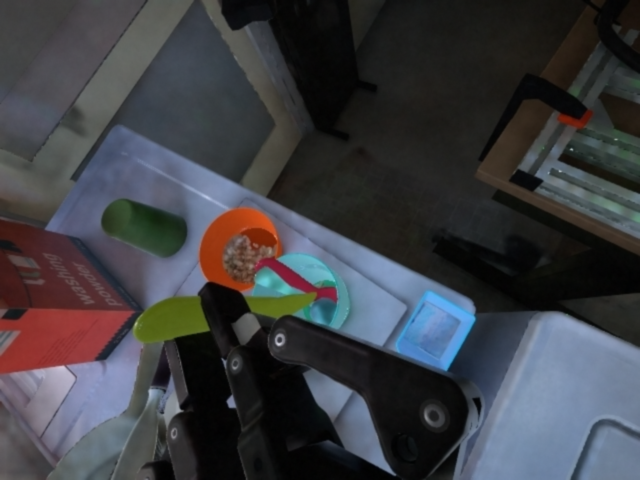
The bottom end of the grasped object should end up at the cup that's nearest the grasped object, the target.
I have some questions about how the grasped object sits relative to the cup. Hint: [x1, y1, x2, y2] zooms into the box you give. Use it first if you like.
[220, 210, 450, 440]
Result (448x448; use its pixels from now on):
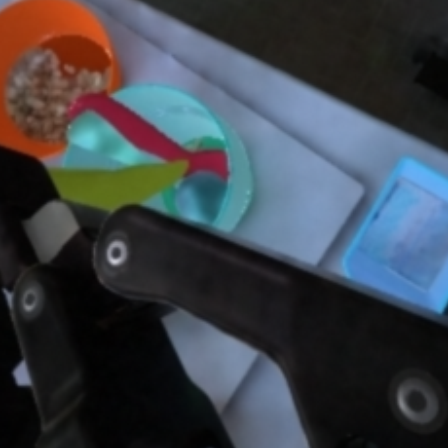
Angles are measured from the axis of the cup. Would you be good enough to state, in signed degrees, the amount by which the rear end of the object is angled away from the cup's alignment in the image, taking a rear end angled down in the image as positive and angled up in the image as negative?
+6°
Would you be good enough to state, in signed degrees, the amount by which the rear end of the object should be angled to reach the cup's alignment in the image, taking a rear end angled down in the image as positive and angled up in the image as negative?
-6°
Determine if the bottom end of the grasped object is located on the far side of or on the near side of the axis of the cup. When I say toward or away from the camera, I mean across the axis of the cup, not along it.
near side
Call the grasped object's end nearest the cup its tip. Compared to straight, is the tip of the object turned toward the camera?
Yes
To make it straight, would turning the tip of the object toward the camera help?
No
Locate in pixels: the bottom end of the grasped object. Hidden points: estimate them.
x=183, y=174
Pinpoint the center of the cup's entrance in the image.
x=144, y=171
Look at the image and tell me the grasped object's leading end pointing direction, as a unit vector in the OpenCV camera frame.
[0.33, 0.15, 0.93]
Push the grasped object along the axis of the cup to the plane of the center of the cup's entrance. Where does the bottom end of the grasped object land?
x=187, y=175
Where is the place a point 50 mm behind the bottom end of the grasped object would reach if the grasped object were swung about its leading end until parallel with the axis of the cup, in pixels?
x=148, y=166
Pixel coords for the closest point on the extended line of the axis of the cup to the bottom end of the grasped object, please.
x=139, y=170
